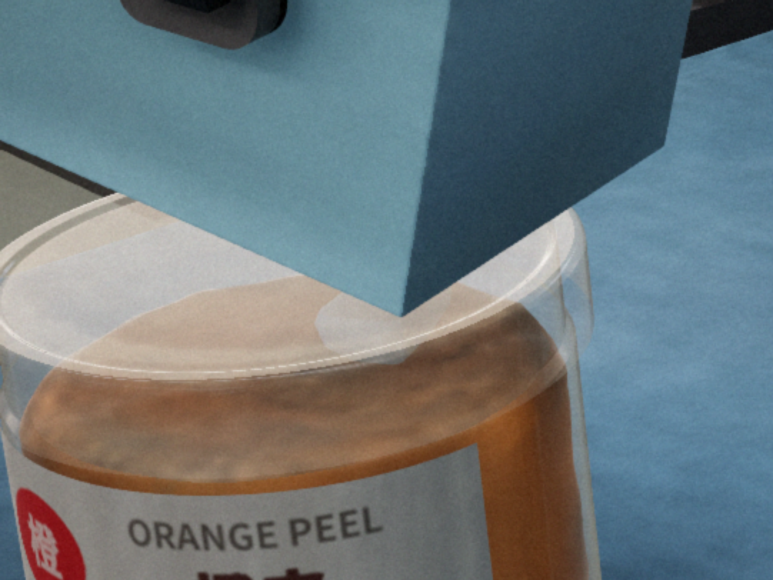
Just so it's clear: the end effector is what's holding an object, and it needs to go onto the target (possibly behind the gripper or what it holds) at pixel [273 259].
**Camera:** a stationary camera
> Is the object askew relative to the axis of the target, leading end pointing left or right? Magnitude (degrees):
Left, 13.6°
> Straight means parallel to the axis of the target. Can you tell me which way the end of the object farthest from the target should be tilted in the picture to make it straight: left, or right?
Left
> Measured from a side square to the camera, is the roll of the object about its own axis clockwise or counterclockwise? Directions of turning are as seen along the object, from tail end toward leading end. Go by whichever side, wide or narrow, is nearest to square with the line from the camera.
Clockwise
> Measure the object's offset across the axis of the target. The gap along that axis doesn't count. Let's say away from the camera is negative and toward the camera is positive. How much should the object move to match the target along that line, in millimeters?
+13.8 mm
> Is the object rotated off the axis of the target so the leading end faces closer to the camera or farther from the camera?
Farther
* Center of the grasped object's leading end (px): (328, 139)
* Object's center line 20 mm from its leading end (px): (347, 9)
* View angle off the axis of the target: 69.5°
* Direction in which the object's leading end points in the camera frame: [-0.15, 0.85, 0.51]
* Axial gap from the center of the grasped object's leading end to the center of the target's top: 11.5 mm
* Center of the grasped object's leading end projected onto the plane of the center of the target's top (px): (338, 216)
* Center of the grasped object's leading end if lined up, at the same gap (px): (262, 180)
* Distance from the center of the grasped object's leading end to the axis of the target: 16.9 mm
